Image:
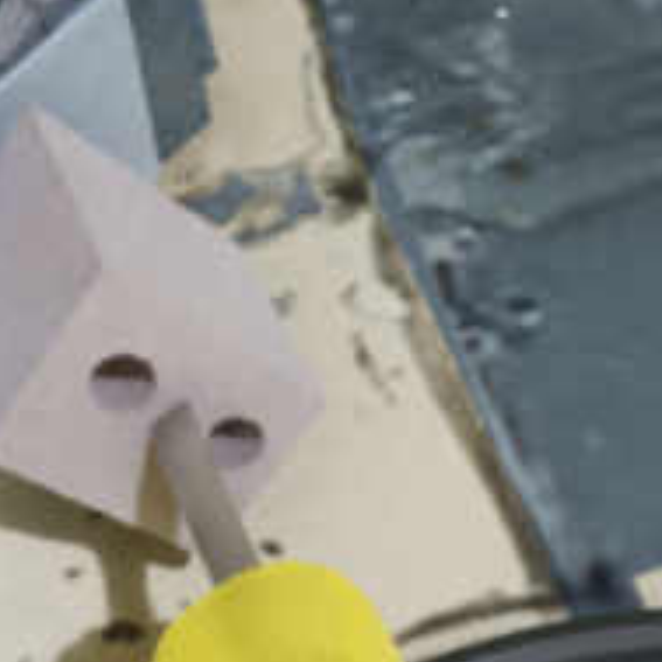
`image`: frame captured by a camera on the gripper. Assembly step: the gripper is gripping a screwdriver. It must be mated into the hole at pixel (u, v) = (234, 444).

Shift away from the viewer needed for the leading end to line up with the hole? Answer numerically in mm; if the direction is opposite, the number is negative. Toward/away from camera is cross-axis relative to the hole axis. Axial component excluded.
9
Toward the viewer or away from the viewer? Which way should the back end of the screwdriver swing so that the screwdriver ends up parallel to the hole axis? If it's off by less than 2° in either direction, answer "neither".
neither
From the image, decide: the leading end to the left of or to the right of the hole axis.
left
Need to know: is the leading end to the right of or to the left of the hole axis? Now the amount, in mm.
left, 6 mm
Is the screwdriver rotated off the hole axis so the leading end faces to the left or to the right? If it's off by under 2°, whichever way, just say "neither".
neither
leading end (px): (168, 414)
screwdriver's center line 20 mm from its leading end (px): (207, 505)
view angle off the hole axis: 37°
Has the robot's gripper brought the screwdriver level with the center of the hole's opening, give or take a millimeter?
yes
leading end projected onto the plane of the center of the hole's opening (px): (167, 413)
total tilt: 1°
